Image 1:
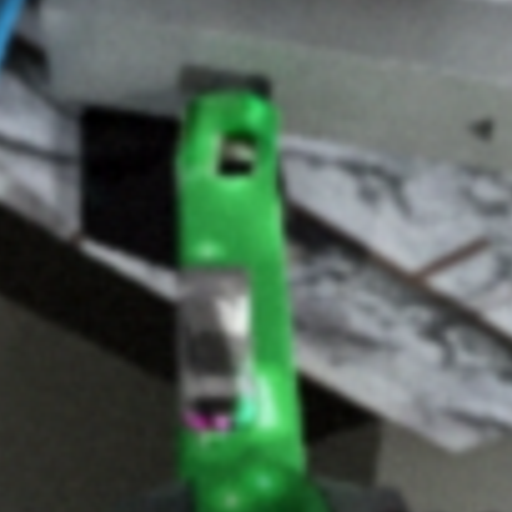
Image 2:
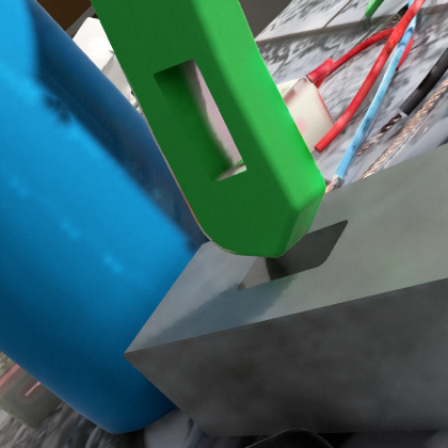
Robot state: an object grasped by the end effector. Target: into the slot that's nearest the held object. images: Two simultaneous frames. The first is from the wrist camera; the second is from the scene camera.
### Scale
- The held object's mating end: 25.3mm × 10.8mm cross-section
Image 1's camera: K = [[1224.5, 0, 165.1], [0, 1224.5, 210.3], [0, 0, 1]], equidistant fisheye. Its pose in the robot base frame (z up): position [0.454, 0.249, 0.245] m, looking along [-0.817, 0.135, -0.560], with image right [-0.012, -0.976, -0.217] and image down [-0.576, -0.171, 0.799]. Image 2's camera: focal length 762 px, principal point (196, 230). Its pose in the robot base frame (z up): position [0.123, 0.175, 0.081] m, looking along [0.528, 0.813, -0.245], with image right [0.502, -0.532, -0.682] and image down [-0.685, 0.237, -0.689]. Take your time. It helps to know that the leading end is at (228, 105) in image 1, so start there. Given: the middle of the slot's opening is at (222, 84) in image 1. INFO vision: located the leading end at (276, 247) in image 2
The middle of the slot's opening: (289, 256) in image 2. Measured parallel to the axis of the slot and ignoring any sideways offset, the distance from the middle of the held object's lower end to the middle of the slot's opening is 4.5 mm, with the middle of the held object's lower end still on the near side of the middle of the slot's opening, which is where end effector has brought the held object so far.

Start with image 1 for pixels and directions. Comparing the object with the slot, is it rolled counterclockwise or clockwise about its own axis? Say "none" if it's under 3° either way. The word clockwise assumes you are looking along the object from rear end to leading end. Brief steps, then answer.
Across its leading end, its midline runs from (206, 105) to (251, 105)
Matched to the slot, that would run from (206, 104) to (251, 106)
So it's rolled about 2° counterclockwise
=> none
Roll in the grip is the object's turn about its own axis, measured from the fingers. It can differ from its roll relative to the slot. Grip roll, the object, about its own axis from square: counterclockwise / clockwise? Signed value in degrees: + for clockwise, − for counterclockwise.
1
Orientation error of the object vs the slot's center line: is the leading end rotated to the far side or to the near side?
far side
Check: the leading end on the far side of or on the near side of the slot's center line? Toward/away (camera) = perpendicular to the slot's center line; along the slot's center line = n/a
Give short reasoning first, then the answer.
Image 1: leading end at (228, 105), slot at (222, 84)
Image 2: leading end at (276, 247), slot at (289, 256)
Let g be the gap along the axis, d the offset away from image 1's camera, and s the offset to the right in image 1
s ≈ 3.2 mm
In image 1 it looks 5.0 mm out along the axis: 0.76 g + 0.65 d = 5.0
In image 2 it looks 2.8 mm out along the axis: 0.94 g - 0.17 d - 0.31 s = 2.8
Solving: g = 4.5 mm, d = 2.5 mm
=> far side
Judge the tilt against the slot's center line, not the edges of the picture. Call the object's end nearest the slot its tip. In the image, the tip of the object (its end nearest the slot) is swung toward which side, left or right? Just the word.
left
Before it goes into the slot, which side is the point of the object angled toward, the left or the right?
It's angled toward the left.
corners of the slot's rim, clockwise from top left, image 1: (173, 62), (271, 77), (269, 107), (174, 91)
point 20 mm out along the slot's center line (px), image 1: (207, 141)
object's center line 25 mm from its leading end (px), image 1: (229, 162)
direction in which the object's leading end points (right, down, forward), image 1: [0.03, -0.64, 0.77]
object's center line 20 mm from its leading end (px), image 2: (231, 149)
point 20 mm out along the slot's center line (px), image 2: (218, 182)
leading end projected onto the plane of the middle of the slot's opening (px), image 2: (292, 264)
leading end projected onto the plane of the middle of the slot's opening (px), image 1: (231, 93)
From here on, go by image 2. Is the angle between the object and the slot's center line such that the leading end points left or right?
left
